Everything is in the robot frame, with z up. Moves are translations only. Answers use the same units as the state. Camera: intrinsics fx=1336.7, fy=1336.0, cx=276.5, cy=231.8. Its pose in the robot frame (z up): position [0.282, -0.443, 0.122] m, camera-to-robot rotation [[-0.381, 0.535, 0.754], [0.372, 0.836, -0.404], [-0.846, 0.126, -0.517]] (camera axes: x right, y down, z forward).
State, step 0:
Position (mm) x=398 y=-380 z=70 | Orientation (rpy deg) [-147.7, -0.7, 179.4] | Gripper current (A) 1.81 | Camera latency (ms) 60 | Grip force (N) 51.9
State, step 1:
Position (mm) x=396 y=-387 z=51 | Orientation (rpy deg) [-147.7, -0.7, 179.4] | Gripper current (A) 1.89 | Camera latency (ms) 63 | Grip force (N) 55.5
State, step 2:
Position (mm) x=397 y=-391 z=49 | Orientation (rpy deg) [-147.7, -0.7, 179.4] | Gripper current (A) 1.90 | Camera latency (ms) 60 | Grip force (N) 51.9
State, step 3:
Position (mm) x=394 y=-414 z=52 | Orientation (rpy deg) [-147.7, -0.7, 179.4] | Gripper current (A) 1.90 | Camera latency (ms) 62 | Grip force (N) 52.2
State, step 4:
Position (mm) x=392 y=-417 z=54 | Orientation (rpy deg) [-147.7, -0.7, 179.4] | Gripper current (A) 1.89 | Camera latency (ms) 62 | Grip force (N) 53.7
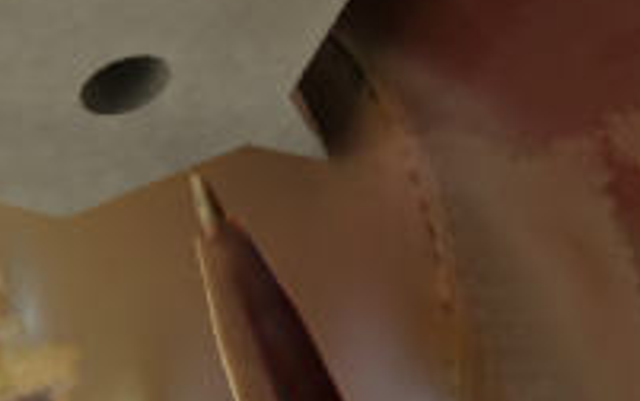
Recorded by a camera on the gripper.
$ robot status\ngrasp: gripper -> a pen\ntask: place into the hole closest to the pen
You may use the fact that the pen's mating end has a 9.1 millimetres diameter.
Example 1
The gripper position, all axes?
x=392 y=-417 z=54
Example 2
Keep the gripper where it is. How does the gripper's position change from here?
x=0 y=0 z=0
